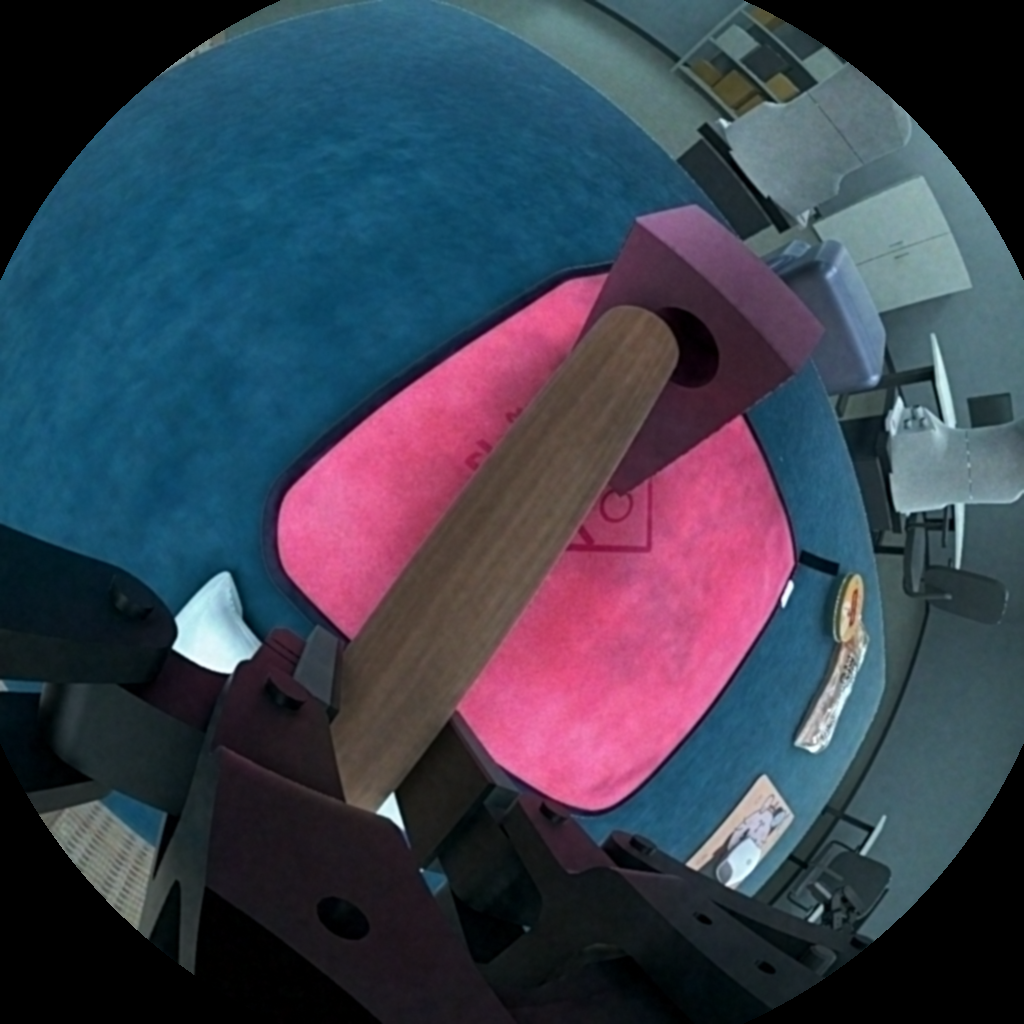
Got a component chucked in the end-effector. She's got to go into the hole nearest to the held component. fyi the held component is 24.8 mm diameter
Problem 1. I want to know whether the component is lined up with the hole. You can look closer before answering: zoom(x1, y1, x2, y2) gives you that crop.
zoom(290, 200, 810, 720)
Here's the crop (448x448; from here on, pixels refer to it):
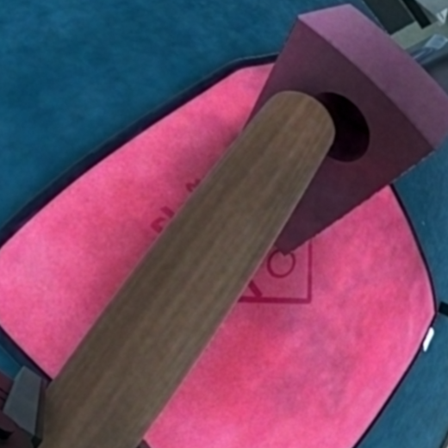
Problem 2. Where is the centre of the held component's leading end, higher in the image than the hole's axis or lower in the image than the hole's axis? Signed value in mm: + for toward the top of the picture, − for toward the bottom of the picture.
9
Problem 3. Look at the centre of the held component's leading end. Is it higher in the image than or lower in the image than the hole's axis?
higher
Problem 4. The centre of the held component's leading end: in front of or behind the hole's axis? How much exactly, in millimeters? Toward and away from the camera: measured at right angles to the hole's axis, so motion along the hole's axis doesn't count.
4 mm behind
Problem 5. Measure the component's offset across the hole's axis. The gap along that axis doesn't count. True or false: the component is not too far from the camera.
False
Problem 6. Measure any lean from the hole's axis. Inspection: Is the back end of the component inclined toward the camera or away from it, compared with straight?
The back end is inclined 2° toward the camera.
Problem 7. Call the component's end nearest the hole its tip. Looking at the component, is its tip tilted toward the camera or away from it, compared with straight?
away
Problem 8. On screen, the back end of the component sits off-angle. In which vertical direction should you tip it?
Up
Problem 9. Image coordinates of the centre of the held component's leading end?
[301, 119]
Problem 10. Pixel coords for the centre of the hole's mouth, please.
[335, 128]
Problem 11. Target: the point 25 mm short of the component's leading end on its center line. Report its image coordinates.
[268, 167]
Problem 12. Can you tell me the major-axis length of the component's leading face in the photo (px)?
73
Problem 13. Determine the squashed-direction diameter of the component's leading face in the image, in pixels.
51
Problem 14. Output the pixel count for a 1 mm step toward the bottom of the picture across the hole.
3.0
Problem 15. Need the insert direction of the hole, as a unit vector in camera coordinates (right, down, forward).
[0.74, -0.62, 0.27]
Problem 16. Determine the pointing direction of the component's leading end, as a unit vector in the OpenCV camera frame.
[0.56, -0.79, 0.26]
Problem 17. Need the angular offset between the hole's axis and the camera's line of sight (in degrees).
40
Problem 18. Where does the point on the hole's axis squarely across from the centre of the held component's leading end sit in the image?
[324, 136]
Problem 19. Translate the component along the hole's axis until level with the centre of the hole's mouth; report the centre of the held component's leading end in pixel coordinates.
[313, 112]
